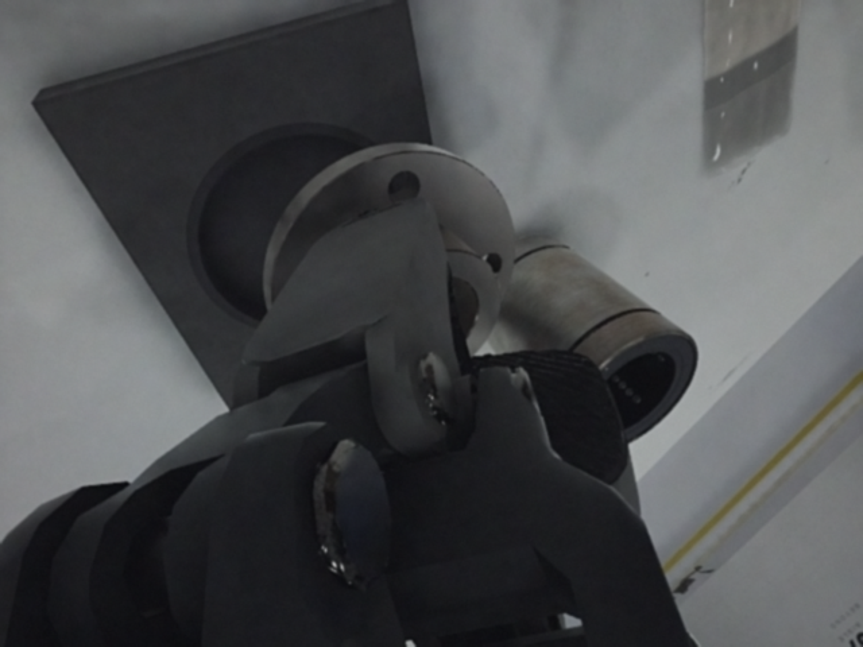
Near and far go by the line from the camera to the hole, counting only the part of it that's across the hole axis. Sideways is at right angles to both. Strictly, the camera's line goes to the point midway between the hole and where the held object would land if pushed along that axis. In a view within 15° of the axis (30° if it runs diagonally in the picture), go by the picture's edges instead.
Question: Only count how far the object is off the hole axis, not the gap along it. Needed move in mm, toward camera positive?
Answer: -7.6 mm
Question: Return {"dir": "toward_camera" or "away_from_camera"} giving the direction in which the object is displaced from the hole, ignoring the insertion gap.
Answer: {"dir": "toward_camera"}
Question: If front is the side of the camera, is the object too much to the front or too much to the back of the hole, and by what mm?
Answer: Too much to the front, 7.6 mm.
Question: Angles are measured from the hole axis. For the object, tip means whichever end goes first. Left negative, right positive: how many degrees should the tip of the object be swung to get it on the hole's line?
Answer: 2.8°
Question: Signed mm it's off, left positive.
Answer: -13.6 mm
